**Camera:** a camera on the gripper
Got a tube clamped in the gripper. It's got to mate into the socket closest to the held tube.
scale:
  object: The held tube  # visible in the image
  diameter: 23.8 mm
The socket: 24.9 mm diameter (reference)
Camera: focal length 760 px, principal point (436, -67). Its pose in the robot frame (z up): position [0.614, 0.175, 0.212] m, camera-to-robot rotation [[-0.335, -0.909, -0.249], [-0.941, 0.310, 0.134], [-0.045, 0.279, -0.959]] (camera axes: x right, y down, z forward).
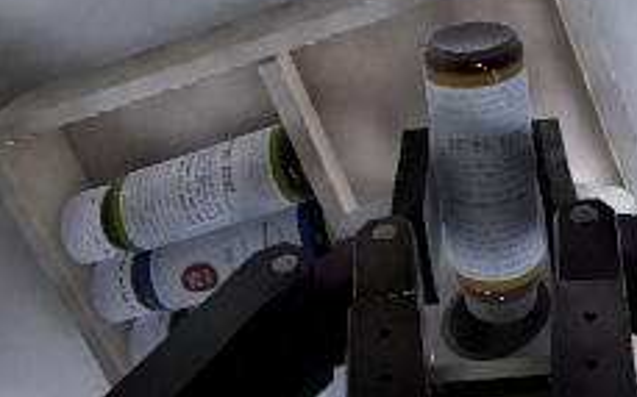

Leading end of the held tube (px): (500, 297)
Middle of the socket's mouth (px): (495, 312)
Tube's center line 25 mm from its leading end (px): (490, 210)
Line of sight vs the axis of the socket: 49°
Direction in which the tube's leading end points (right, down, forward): [0.12, 0.97, 0.23]
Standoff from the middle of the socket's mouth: 2.1 mm
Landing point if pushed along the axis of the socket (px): (503, 303)
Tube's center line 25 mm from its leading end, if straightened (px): (468, 216)
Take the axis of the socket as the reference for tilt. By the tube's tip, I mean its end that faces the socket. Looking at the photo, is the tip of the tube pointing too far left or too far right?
It's pointing too far left.
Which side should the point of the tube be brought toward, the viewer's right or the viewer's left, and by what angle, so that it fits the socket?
The viewer's right, 13°
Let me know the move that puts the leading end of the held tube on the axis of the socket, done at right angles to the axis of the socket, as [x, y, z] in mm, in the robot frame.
[0.0, 2.3, 2.2]
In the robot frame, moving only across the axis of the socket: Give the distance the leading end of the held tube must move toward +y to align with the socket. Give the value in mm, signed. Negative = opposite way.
2.3
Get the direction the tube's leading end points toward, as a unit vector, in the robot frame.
[-0.97, 0.22, 0.04]
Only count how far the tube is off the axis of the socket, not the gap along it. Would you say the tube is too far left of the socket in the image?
No
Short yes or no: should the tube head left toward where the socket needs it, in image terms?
Yes
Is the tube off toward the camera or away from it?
away
